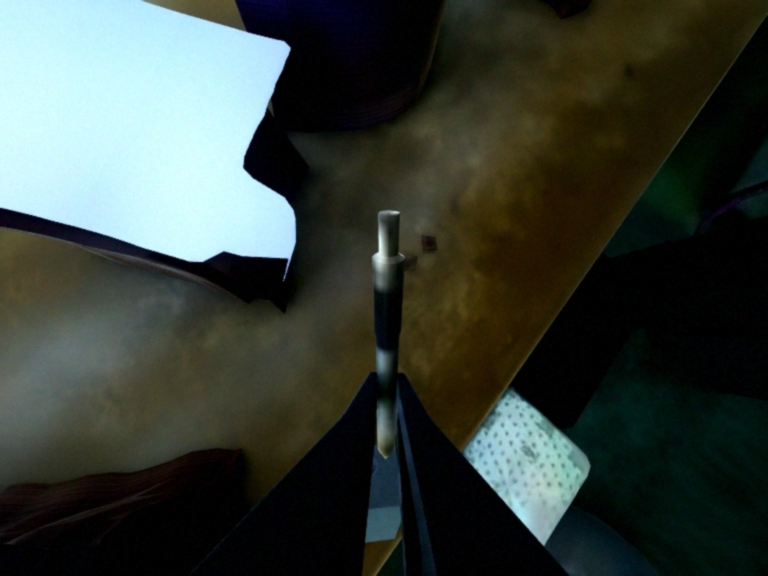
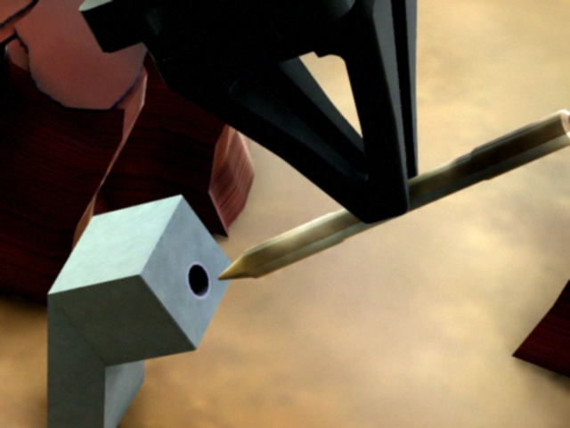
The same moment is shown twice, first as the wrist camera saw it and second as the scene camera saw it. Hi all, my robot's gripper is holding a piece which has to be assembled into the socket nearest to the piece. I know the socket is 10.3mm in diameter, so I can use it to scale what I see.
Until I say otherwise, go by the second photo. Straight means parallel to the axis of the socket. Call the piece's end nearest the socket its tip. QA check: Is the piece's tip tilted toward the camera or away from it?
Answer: The tip is tilted 4° toward the camera.
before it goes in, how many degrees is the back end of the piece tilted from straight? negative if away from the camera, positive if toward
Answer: -4°
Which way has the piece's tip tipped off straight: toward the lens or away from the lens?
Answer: Toward the lens, by 4°.
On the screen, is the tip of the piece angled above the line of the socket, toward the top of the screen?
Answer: No
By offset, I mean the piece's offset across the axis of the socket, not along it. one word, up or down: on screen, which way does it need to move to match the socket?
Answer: up
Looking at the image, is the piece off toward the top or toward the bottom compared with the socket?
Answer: It's off toward the bottom of the image.
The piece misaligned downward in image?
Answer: Yes
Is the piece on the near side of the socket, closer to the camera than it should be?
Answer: Yes
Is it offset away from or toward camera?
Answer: Toward
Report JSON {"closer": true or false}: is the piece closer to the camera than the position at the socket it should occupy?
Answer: {"closer": true}
